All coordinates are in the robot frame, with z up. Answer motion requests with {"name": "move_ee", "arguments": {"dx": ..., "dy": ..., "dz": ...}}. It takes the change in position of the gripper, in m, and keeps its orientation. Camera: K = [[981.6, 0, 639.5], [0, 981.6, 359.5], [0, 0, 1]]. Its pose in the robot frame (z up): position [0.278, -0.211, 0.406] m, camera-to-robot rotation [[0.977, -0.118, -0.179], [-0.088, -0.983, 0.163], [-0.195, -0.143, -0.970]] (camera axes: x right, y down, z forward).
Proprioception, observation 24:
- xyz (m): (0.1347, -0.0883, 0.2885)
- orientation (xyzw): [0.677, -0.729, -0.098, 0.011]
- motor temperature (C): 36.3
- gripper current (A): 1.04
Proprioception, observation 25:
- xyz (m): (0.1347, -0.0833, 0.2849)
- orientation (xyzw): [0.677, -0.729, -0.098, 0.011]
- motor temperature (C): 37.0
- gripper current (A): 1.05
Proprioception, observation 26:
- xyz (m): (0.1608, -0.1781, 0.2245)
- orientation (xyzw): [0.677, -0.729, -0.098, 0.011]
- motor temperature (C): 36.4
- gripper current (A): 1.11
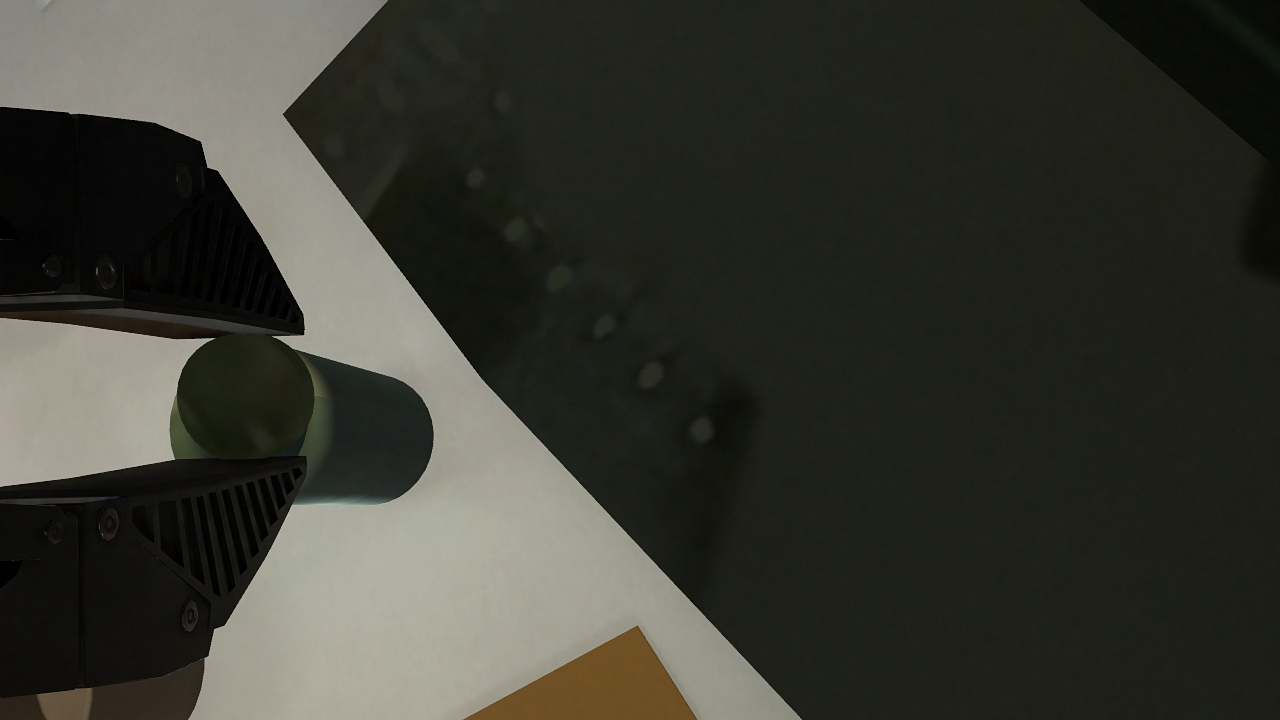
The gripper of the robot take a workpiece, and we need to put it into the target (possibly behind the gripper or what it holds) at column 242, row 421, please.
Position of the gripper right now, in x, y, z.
(0.1608, -0.1781, 0.2245)
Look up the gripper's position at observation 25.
(0.1347, -0.0833, 0.2849)
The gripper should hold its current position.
{"name": "move_ee", "arguments": {"dx": 0.0000, "dy": 0.0000, "dz": 0.0000}}
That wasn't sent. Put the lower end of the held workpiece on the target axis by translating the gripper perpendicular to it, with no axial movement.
{"name": "move_ee", "arguments": {"dx": -0.0155, "dy": -0.0021, "dz": 0.0000}}
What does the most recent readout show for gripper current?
1.11 A
